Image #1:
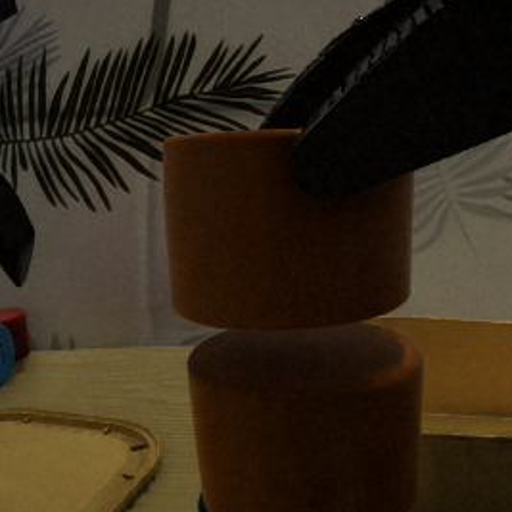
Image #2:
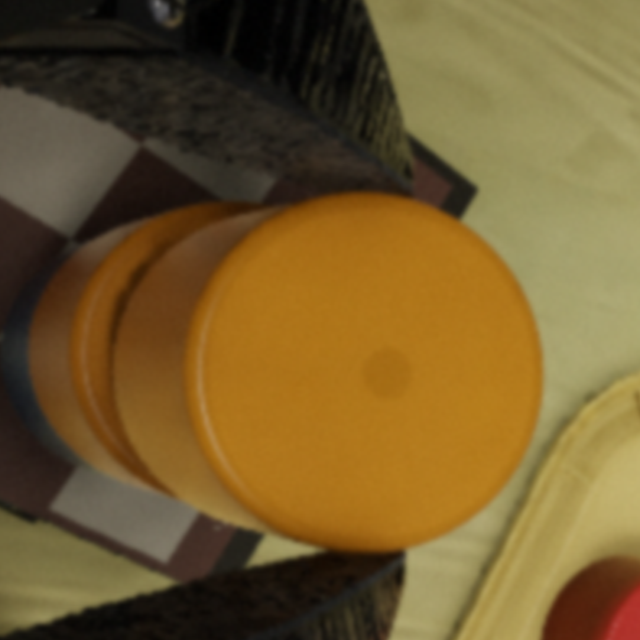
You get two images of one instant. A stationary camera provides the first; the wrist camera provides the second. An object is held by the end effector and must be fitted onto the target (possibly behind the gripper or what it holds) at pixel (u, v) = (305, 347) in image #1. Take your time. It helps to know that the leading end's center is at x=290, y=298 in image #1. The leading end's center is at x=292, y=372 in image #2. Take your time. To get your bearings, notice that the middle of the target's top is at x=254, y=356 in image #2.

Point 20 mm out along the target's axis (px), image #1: x=304, y=259
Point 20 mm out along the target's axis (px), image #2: x=295, y=356
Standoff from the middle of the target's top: 11.0 mm
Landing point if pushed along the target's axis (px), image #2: x=269, y=371
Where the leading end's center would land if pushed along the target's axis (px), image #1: x=291, y=345
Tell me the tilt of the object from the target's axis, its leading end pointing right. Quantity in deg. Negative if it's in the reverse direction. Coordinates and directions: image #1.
1
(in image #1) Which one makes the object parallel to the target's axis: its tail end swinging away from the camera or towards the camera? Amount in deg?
1 deg away
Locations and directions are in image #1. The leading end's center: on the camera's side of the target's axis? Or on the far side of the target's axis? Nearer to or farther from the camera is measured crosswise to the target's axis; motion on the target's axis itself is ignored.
Far side
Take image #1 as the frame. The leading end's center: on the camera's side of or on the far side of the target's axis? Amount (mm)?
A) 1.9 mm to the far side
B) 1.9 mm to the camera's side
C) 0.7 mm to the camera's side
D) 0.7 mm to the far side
A
